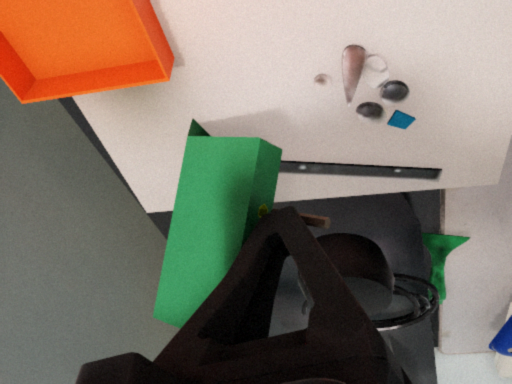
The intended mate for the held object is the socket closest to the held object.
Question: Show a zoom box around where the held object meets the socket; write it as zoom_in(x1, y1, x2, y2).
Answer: zoom_in(250, 150, 350, 250)
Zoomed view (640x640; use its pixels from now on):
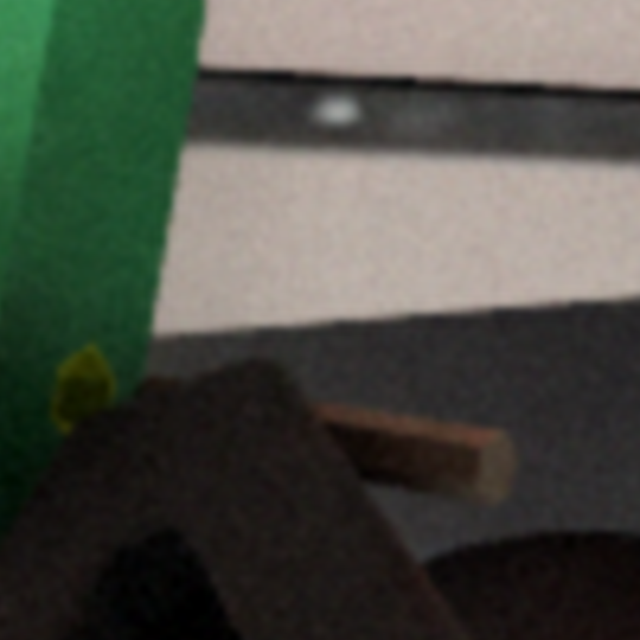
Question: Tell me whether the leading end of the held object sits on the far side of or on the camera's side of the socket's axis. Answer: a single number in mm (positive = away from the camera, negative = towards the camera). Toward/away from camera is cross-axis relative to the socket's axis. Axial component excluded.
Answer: +4.0
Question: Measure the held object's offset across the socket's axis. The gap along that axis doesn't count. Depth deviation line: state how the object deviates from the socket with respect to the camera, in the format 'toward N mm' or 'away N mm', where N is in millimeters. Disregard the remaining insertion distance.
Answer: away 4.0 mm
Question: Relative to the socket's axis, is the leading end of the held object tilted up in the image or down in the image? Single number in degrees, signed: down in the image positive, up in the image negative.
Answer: -1
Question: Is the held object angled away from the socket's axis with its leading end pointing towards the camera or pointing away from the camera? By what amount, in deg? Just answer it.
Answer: away, 7 degrees
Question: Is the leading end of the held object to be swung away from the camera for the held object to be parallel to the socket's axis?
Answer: no
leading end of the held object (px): [147, 408]
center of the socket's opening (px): [84, 395]
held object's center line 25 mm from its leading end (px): [470, 464]
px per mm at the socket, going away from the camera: 8.7
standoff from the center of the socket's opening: 2.4 mm
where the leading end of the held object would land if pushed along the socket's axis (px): [117, 403]
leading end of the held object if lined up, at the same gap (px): [114, 400]
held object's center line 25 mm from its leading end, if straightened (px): [498, 459]
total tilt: 7 degrees
